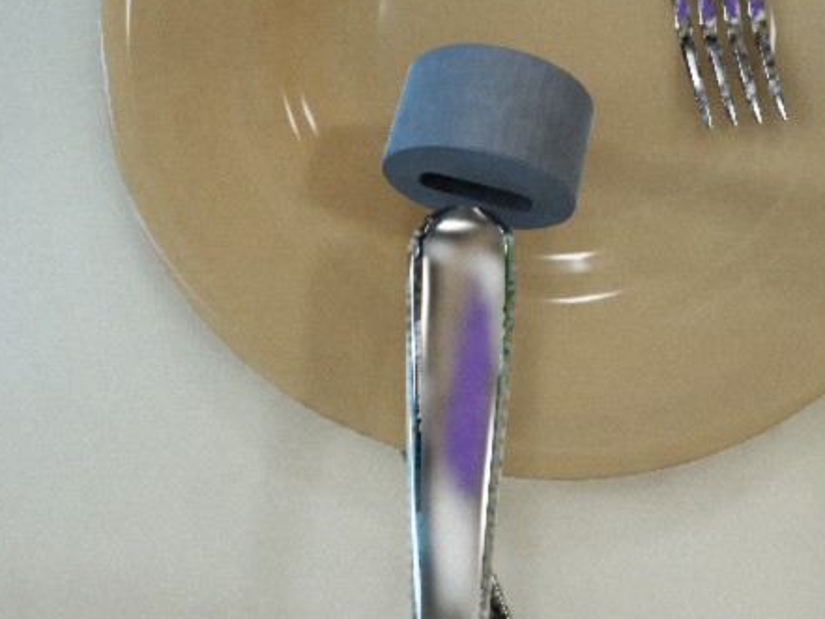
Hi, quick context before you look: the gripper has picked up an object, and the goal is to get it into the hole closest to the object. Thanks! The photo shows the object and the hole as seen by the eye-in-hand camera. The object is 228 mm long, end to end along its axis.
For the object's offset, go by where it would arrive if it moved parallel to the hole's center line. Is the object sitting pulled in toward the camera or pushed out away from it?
Pulled in toward the camera, 5.9 mm.
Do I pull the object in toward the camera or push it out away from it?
Push it out away from the camera, 5.9 mm.
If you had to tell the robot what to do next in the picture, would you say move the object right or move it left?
I'd say move it right.
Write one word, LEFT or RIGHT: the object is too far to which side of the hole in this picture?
LEFT
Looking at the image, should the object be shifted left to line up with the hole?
No
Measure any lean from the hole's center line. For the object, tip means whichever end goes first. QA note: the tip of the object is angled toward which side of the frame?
Left
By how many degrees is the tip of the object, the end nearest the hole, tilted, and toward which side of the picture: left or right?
11° to the left
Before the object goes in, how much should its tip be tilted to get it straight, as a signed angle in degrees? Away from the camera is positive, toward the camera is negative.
+3°
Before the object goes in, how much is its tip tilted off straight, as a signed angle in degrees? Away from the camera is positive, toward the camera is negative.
-3°
